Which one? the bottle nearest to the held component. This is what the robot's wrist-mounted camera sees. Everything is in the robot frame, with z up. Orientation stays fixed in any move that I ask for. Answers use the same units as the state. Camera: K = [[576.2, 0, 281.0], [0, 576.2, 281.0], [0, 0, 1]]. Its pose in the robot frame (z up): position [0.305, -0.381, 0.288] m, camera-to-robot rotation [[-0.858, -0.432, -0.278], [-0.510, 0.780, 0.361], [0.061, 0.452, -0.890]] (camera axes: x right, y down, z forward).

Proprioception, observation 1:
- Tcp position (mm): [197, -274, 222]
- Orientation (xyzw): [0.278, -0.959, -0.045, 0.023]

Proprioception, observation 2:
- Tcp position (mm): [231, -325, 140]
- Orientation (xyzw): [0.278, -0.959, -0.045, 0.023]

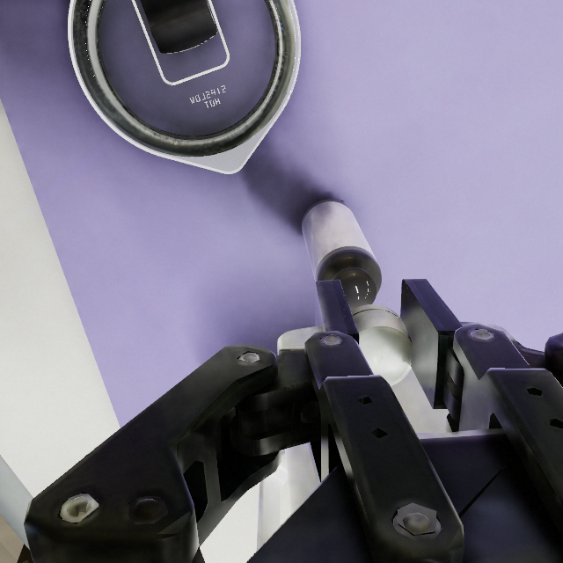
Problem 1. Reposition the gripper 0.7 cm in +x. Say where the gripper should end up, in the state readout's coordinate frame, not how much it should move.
[238, -325, 140]

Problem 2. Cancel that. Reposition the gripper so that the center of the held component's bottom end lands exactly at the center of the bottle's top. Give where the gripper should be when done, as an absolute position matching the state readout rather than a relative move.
[230, -324, 110]
